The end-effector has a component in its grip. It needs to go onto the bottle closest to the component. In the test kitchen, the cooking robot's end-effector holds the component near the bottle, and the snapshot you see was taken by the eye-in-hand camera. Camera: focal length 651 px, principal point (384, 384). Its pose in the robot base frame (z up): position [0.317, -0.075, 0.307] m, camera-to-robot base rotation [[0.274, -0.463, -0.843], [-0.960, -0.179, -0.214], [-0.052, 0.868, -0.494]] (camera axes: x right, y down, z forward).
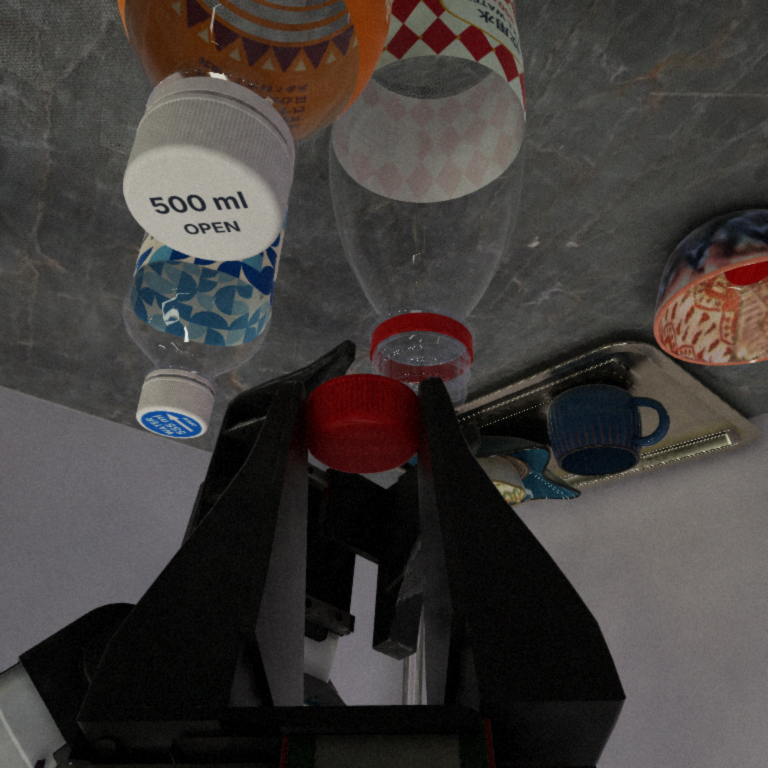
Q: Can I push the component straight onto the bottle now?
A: Not yet. Swing the component's back end 3° left and 6° farther from the camera, pivoting on its leading end. Move the component 14.5 mm right and 3.4 mm farther from the camera. Then push it straight on.
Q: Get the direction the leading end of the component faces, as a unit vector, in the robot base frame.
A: [-0.12, 0.03, -0.99]
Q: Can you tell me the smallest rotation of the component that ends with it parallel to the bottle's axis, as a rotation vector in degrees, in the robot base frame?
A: [-2, -7, 0]
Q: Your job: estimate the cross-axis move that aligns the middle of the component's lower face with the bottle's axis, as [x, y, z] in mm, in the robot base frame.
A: [0.5, -14.9, 0.0]
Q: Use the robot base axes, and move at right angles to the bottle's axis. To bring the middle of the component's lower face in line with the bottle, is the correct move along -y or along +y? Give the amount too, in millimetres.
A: -y, 14.9 mm
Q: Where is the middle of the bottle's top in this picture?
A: (420, 396)
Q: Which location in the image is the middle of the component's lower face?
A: (363, 406)
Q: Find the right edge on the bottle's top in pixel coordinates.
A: (466, 399)
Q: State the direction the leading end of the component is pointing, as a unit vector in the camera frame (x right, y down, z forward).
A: [-0.01, -0.81, 0.58]
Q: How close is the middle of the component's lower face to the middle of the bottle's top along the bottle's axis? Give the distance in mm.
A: 5.6 mm
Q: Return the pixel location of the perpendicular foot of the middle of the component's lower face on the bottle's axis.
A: (419, 415)
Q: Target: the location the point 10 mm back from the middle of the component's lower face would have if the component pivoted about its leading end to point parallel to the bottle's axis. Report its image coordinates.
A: (360, 442)
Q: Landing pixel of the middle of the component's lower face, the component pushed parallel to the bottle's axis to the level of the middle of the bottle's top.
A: (365, 387)
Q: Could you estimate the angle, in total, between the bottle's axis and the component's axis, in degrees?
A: 7°
